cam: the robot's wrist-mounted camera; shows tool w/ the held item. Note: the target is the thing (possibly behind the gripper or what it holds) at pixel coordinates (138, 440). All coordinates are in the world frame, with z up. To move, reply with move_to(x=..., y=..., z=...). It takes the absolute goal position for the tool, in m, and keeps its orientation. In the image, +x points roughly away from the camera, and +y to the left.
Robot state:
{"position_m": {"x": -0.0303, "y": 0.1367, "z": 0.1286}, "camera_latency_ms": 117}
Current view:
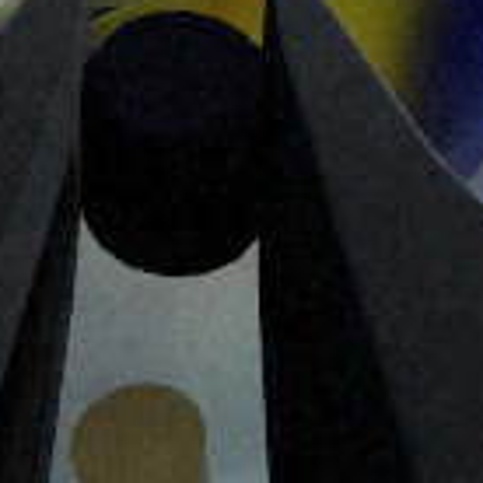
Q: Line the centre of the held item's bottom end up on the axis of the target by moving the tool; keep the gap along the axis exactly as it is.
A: move_to(x=-0.0333, y=0.1426, z=0.1286)
